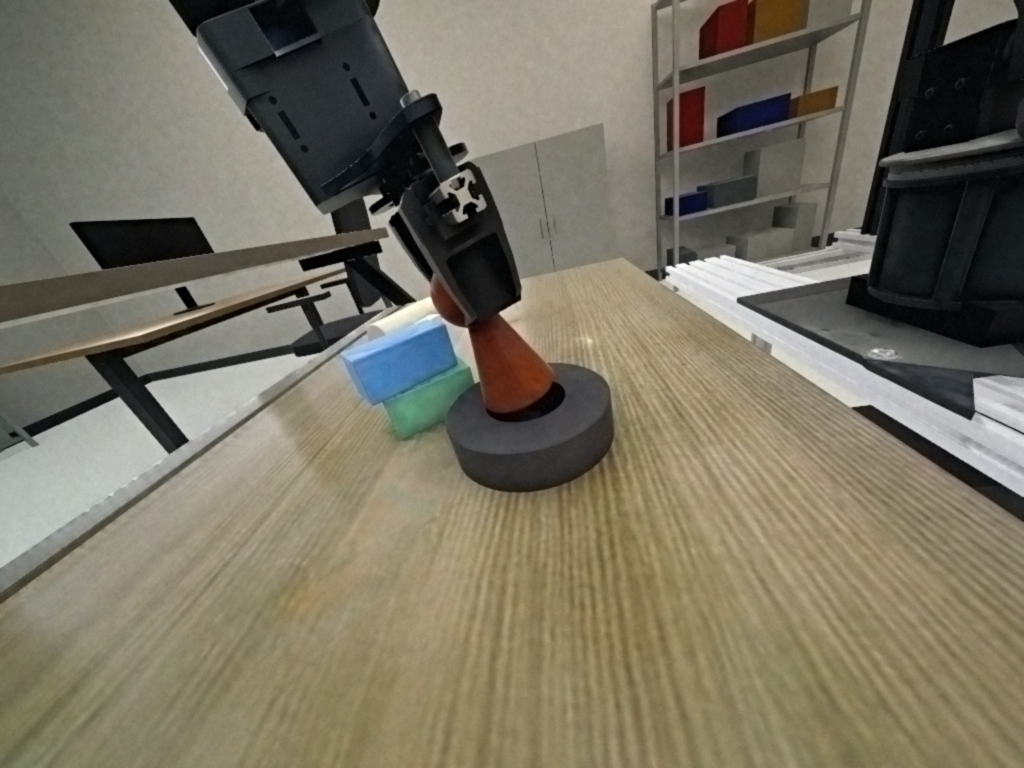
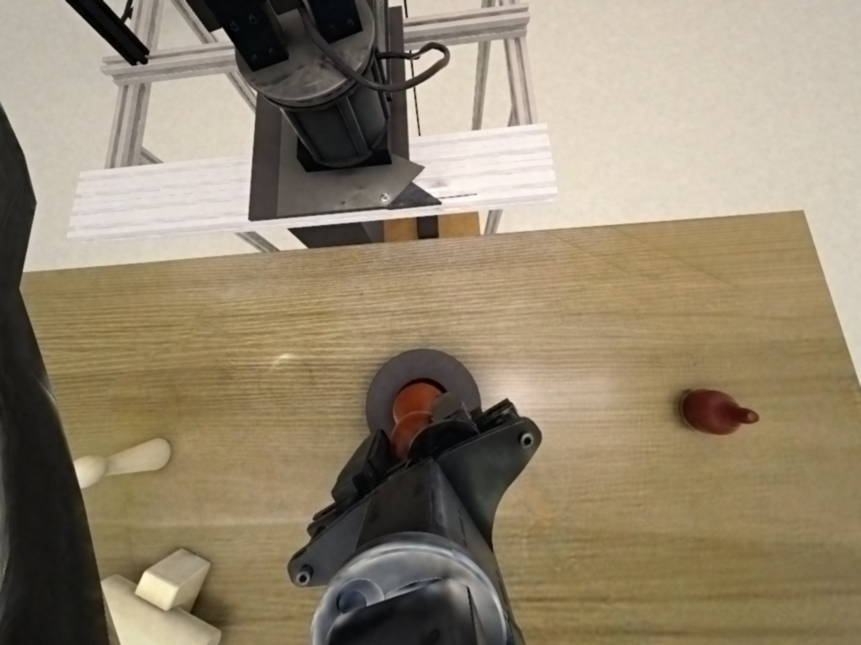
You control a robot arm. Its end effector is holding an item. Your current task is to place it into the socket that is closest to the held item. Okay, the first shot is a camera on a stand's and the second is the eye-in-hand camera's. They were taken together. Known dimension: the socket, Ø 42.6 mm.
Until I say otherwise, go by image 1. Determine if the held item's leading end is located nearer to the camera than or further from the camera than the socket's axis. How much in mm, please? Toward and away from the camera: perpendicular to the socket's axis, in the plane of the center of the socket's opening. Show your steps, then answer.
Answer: Leading end at (519, 388), socket at (525, 398)
Gap along the axis ≈ 5.9 mm
Pushed straight in, it lands at (521, 398)
Its miss has a component of 1.1 px further from the camera
Scale that way ≈ 0.92 px/mm
Offset = 1.1 / 0.92 = 1.2 mm
So: Further, 1.2 mm

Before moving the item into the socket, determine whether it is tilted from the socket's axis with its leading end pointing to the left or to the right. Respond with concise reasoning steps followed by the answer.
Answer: Leading end at (519, 388)
30 mm back along its center line: (494, 341)
If it were straight, that would be at (506, 335)
The difference has a component of 13.6 px to the left
At about 2.07 px/mm, that's 13.6 / 2.07 = 6.6 mm
Its tail end leans asin(6.6 / 30) = 13° that way, so its leading end points to the right
So: Right

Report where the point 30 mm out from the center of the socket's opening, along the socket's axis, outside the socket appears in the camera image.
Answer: (512, 346)

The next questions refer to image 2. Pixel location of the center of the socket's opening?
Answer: (422, 406)

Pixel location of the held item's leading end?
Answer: (420, 409)

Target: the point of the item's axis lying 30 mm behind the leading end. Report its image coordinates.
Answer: (420, 424)

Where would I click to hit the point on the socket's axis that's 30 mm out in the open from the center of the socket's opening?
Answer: (418, 410)

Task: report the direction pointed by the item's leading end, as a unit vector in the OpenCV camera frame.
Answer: [-0.03, -0.01, 1.00]

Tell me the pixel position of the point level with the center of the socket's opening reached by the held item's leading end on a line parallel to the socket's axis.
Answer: (421, 409)
